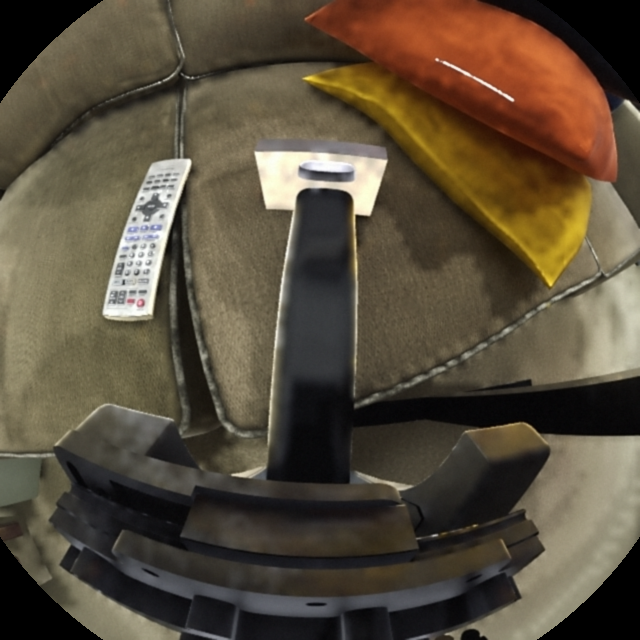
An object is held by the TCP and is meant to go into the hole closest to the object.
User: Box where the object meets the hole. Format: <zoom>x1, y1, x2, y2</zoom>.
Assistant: <zoom>180, 140, 510, 470</zoom>
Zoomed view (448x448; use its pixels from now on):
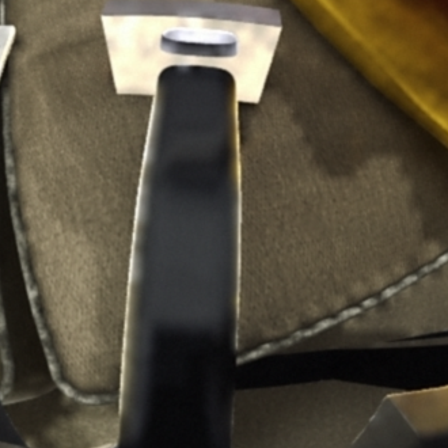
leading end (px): x=197, y=73
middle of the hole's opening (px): x=199, y=43
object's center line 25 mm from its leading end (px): x=195, y=109
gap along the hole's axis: 17.3 mm
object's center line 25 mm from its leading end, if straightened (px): x=194, y=108
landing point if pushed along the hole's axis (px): x=198, y=52

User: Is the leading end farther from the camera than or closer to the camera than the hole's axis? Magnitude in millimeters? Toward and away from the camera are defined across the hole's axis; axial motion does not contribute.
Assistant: 7.4 mm farther

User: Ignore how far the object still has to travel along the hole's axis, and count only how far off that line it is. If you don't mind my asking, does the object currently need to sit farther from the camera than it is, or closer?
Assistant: closer

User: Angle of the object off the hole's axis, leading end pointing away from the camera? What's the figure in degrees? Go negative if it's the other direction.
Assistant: -1

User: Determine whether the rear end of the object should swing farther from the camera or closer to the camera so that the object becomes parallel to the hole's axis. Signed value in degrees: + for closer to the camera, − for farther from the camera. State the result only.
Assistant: 1

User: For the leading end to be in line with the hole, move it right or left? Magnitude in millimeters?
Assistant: 0.0 mm
